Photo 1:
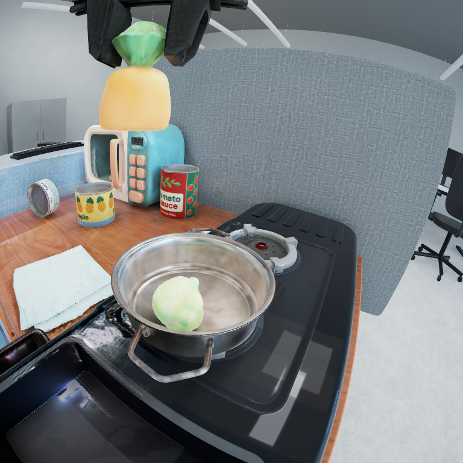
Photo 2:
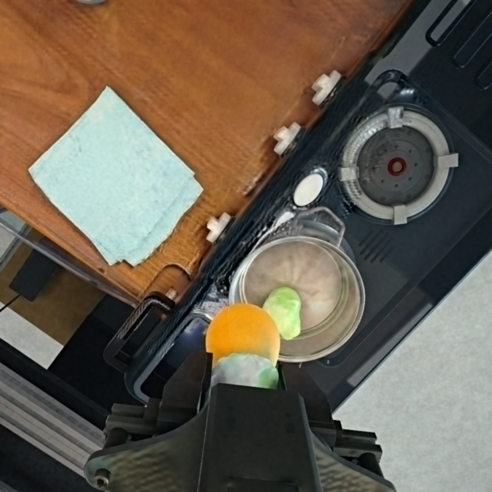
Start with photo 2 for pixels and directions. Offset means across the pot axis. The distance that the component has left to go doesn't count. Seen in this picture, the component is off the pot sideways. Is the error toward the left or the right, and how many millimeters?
Toward the left, 36 mm

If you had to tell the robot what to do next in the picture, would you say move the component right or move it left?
I'd say move it right.

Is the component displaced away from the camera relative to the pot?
No

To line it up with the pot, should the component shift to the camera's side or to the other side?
the other side

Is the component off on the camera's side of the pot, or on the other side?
the camera's side
